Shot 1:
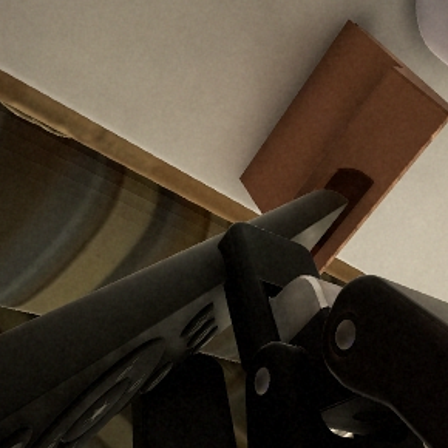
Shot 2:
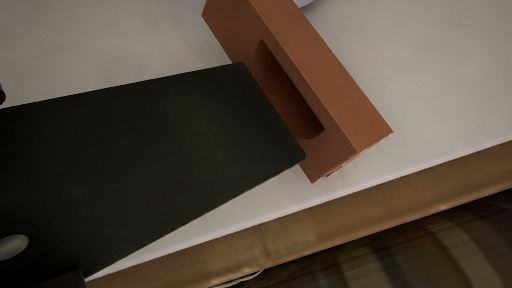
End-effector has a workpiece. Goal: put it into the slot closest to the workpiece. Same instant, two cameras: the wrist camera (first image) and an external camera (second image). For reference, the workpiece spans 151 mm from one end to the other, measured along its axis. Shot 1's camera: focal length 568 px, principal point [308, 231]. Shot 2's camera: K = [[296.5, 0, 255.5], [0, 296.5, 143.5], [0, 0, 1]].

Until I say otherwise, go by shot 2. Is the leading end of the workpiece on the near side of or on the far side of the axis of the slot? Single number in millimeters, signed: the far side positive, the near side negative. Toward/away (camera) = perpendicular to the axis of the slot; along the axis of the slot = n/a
-2.2

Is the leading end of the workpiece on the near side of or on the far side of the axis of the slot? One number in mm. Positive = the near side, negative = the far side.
+2.2

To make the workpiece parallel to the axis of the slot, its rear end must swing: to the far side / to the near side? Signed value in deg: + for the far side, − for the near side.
-1
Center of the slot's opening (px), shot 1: [325, 209]
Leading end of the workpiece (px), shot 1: [303, 228]
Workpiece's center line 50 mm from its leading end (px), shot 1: [236, 269]
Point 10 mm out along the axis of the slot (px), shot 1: [316, 215]
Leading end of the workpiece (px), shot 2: [265, 118]
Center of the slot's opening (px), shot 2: [280, 95]
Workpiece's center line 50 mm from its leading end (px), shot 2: [107, 175]
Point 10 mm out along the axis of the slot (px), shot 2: [260, 101]
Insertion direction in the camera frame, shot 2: [0.74, -0.30, 0.60]
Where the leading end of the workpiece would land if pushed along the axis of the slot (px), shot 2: [289, 109]
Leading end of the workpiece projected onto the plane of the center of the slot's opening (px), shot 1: [314, 221]

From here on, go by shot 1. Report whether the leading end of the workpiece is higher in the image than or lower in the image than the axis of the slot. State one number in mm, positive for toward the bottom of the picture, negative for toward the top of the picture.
+4.7

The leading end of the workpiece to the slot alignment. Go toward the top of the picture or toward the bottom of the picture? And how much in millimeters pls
Up, 4.7 mm
